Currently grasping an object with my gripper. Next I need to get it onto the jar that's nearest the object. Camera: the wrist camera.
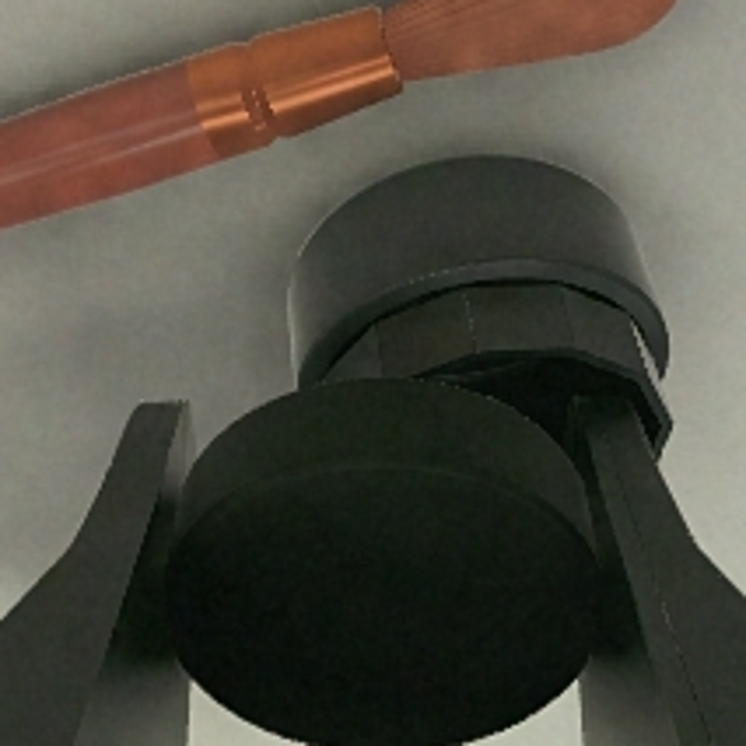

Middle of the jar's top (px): [498, 457]
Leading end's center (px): [382, 535]
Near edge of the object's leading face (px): [353, 375]
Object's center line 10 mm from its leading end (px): [383, 602]
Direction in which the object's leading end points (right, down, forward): [0.01, -0.59, 0.81]
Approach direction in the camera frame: [-0.10, -0.75, 0.66]
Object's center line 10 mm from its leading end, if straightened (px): [393, 614]
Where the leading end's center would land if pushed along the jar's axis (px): [375, 479]

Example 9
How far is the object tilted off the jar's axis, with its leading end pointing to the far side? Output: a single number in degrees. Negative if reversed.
14

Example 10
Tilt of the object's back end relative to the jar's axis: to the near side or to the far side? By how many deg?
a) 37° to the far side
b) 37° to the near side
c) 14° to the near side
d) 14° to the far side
c
